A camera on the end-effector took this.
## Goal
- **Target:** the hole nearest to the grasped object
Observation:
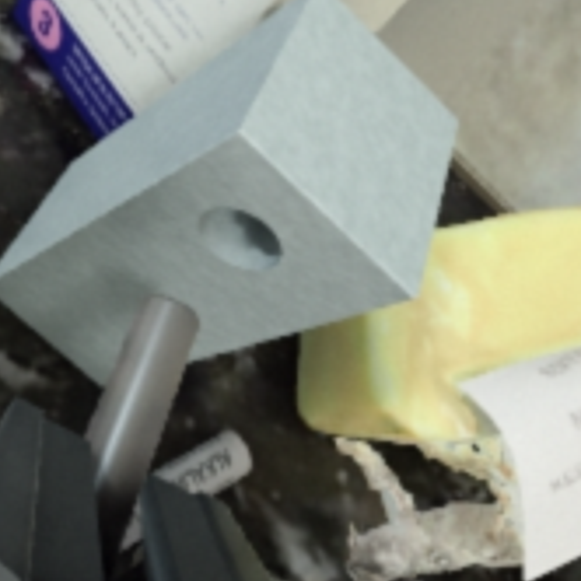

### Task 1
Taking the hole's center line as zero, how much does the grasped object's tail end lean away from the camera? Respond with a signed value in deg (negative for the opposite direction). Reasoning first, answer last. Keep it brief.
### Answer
If it were straight, the grasped object would be seen about 60° from end-on
It's seen about 69° from end-on
Its tail end leans 69 - 60 = 9° farther from the camera, so its leading end points closer to the camera
So: 9

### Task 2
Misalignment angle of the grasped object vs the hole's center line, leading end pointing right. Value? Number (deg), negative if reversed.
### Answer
-5

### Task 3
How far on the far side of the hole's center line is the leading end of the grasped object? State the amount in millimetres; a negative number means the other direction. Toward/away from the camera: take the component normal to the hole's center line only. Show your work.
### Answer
Leading end at x=172, y=307, hole at x=239, y=239
Gap along the axis ≈ 13.1 mm
Pushed straight in, it lands at x=202, y=247
Its miss has a component of 24.2 px farther from the camera
Scale that way ≈ 3.43 px/mm
Offset = 24.2 / 3.43 = 7.1 mm
So: 7.1
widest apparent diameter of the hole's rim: 91 px
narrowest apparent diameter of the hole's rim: 53 px
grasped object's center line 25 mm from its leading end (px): x=111, y=464
